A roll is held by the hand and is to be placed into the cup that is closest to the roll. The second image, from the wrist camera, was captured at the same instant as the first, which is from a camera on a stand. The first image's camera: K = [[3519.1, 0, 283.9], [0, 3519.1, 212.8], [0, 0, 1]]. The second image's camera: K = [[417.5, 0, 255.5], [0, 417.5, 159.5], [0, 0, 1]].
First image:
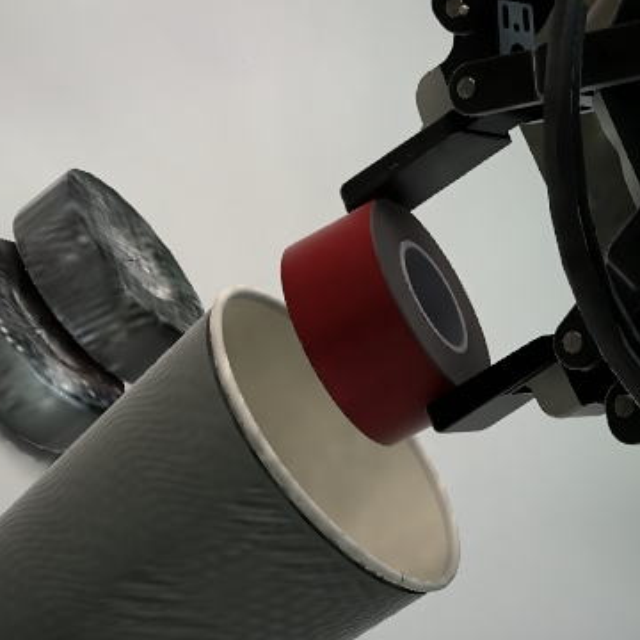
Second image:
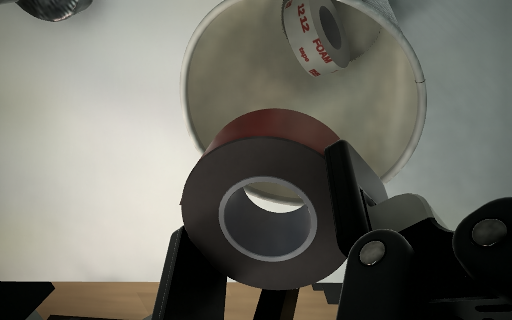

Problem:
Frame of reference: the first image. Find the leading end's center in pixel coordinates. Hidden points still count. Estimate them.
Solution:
x=341, y=344

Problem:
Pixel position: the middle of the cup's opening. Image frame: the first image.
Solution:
x=337, y=435

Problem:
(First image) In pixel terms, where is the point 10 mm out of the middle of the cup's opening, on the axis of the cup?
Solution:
x=368, y=411

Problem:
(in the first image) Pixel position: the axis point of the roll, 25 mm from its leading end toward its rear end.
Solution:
x=432, y=296

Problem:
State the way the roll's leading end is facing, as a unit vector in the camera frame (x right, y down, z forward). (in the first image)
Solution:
[-0.83, 0.46, 0.31]

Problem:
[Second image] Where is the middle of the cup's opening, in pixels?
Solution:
x=293, y=112

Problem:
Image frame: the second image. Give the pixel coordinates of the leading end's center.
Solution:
x=276, y=180

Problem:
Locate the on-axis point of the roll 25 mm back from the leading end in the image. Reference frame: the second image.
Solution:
x=266, y=219

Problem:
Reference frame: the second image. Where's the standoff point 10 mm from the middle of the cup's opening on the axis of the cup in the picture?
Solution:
x=287, y=126

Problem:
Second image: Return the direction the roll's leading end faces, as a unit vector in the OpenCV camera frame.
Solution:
[0.17, -0.41, 0.89]

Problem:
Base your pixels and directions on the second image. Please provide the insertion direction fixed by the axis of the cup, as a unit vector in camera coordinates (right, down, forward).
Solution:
[0.25, -0.55, 0.80]

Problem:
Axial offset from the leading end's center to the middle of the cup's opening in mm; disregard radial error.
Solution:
17.7 mm

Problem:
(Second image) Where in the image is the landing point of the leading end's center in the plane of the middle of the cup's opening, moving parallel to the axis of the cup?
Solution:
x=286, y=153

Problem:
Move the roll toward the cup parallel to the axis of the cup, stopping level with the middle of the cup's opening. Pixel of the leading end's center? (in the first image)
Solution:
x=286, y=389

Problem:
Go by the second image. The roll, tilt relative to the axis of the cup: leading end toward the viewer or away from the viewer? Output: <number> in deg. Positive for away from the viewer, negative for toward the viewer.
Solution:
10.2

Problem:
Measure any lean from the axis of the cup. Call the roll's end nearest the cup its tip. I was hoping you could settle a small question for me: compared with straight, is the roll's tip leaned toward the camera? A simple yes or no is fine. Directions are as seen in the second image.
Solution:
No

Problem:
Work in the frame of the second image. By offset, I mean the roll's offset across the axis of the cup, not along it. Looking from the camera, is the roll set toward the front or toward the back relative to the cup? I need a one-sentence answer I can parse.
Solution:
It is set toward the back.

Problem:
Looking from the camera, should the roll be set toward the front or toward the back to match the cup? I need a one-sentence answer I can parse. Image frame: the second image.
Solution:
It should be set toward the front.
